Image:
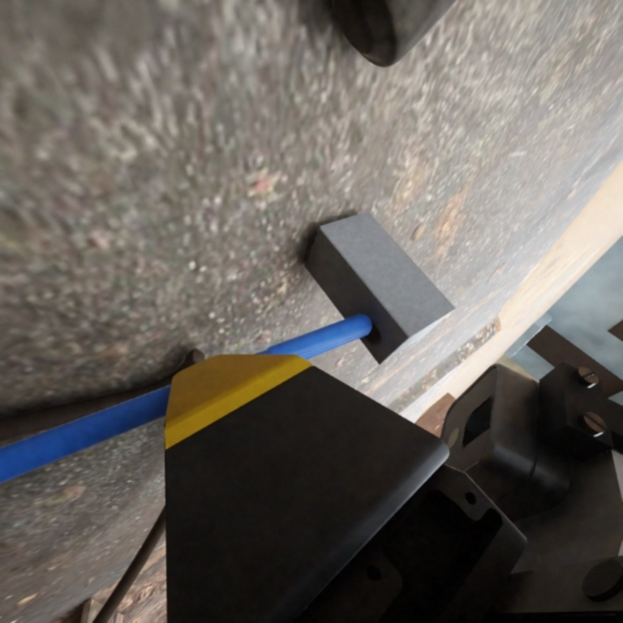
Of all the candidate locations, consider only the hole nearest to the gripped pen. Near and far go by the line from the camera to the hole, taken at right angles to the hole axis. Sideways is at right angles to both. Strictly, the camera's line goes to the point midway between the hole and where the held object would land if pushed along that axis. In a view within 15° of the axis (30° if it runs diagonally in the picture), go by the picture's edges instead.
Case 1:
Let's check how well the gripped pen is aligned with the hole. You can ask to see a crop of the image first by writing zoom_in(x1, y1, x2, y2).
zoom_in(300, 250, 400, 350)
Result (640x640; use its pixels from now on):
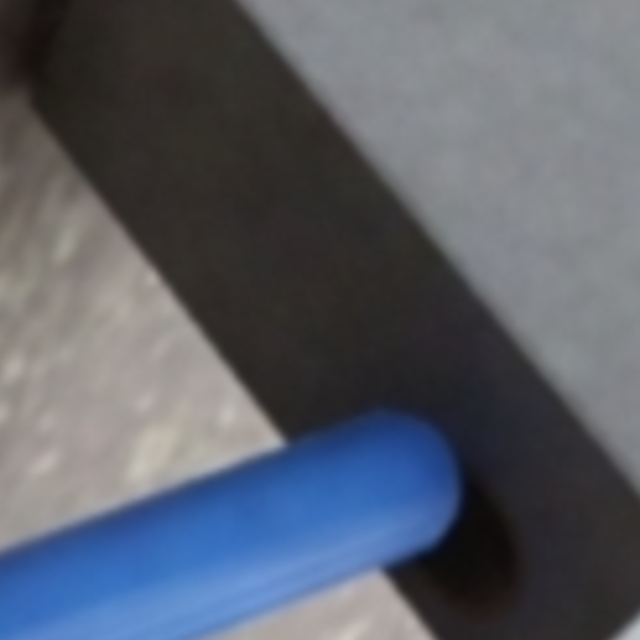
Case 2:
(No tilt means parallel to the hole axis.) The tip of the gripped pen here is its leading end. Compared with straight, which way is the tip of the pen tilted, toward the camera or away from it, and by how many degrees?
Toward the camera, 2°
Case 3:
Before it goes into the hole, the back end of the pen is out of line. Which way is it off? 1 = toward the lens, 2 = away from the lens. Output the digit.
2
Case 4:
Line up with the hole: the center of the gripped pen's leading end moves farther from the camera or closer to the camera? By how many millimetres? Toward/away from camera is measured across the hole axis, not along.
2.1 mm farther
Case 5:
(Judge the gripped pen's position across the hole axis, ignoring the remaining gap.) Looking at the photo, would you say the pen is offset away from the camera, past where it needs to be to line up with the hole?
No
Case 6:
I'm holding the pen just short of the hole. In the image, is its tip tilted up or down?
Down
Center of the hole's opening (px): (456, 534)
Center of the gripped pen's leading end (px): (423, 470)
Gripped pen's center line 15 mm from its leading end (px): (229, 546)
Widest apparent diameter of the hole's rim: 159 px
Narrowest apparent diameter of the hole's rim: 95 px
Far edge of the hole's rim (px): (415, 556)
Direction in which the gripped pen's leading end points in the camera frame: [0.85, -0.28, 0.45]
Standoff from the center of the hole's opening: 1.3 mm
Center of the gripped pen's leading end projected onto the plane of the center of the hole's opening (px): (438, 463)
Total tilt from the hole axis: 6°
